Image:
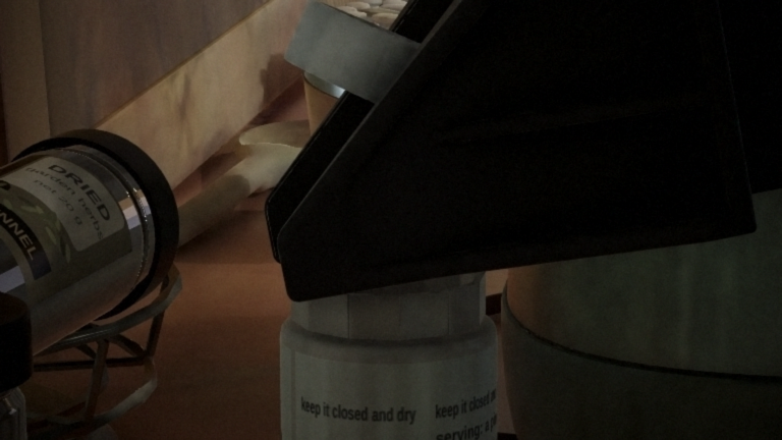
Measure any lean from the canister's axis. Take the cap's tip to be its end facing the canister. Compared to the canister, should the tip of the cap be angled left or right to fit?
Right.
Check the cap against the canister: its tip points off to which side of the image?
Left
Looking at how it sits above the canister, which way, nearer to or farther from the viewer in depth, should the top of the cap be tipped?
Toward the viewer
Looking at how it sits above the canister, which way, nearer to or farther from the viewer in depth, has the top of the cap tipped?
Away from the viewer
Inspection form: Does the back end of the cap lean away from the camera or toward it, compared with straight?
The back end leans 7° away from the camera.
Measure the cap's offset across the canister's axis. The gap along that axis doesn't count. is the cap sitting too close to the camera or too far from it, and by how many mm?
too close to the camera, 9.3 mm
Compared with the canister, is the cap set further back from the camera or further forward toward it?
Further forward
